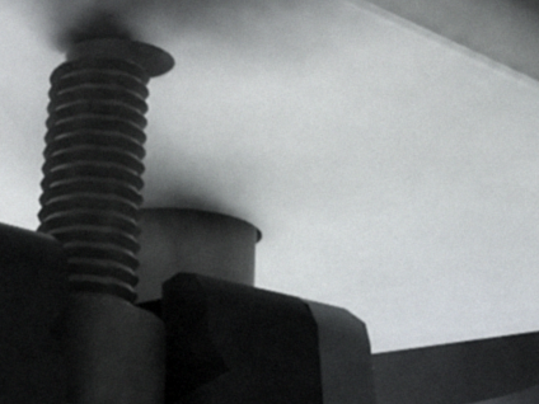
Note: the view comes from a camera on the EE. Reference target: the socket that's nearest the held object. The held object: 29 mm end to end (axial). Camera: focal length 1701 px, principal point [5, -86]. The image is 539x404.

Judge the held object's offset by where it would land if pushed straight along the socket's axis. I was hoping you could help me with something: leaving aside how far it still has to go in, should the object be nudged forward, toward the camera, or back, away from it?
back
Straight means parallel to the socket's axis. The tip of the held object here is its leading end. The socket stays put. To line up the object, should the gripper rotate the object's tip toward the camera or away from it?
Rotate the tip 4° toward the camera.
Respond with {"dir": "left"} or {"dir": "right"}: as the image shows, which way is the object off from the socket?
{"dir": "left"}
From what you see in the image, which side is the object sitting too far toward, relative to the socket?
The left
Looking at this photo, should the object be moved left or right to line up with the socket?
It should be moved right.
